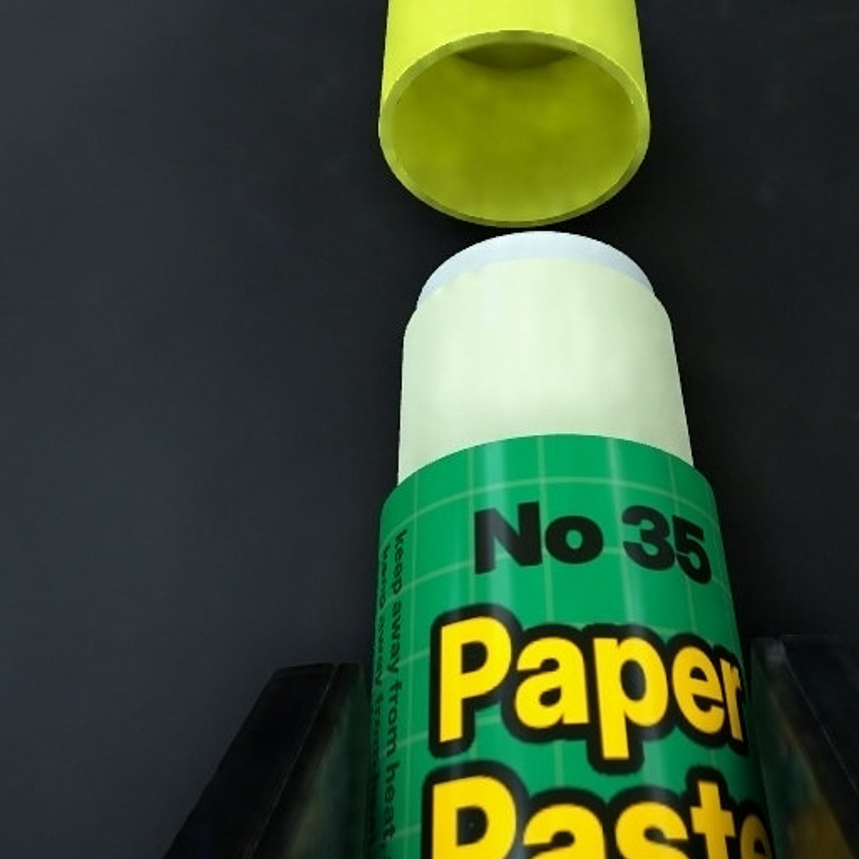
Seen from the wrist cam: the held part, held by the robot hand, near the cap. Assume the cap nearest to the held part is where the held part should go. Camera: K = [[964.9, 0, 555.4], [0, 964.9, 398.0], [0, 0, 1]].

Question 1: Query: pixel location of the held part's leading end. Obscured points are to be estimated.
[536, 312]
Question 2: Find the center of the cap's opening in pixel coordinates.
[515, 141]
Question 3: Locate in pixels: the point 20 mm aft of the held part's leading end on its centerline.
[546, 478]
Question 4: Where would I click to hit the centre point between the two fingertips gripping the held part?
[564, 762]
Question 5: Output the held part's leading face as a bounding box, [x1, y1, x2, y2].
[416, 227, 655, 381]
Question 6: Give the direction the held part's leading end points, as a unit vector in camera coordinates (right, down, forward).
[-0.06, -0.82, 0.57]
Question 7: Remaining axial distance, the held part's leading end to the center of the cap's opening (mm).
21.6 mm
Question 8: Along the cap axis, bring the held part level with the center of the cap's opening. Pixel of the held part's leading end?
[531, 157]
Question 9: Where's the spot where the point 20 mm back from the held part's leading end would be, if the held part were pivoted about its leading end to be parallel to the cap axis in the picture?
[542, 487]
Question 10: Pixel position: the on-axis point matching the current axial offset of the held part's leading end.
[519, 298]
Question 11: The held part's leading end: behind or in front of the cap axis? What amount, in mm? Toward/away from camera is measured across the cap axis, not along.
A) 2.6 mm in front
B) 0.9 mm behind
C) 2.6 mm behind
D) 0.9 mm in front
C
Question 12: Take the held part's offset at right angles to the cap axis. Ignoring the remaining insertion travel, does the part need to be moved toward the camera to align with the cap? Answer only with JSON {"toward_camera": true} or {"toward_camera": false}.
{"toward_camera": true}
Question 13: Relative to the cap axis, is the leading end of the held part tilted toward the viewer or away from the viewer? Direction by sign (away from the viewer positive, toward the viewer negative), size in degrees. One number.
5
